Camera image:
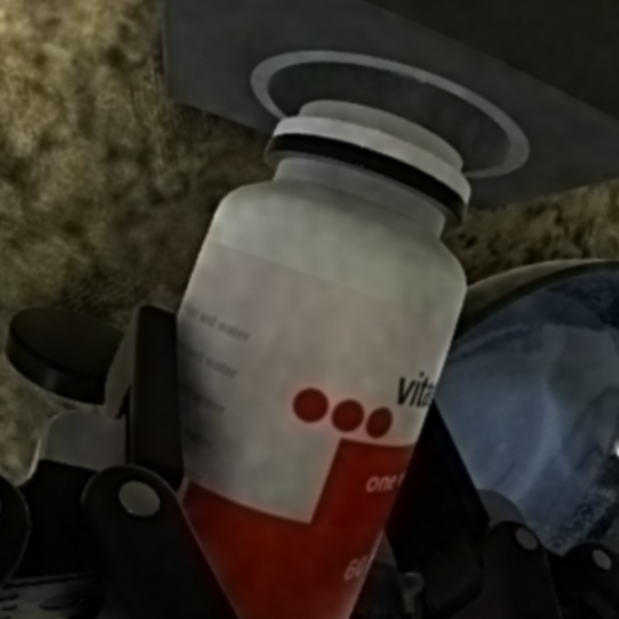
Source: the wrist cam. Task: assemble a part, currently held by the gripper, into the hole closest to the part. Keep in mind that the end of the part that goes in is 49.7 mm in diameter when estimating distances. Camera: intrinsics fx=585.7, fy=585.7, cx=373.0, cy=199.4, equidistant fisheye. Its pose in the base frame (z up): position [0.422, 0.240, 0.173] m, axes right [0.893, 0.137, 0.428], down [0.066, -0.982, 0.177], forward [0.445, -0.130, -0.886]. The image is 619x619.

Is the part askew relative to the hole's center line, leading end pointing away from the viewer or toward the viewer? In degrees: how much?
toward, 1 degree
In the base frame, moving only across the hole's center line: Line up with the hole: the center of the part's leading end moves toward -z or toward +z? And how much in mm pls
-z, 3.1 mm
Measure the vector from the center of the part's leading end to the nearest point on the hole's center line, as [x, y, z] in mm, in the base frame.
[1.9, -1.4, -3.1]
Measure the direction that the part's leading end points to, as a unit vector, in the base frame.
[0.31, 0.93, -0.20]
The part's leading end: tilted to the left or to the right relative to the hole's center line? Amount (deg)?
right, 3 degrees
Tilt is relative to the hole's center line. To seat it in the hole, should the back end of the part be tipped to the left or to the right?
right
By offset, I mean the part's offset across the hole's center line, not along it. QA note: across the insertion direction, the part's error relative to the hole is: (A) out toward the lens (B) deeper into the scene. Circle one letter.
A
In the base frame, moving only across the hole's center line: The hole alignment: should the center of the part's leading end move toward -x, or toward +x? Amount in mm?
+x, 1.9 mm
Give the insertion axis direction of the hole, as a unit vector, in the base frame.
[0.27, 0.93, -0.24]
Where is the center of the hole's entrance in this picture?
(387, 125)
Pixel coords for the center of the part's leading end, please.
(380, 140)
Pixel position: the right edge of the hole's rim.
(505, 160)
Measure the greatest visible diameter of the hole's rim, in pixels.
253 px
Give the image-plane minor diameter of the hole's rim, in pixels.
89 px
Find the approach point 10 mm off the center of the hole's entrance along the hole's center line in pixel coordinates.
(374, 169)
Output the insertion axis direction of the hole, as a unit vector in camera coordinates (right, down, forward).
[0.27, -0.94, 0.22]
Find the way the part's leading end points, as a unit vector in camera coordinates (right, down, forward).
[0.32, -0.93, 0.20]
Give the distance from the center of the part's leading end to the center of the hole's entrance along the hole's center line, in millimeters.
5.0 mm
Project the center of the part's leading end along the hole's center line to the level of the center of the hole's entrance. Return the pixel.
(386, 118)
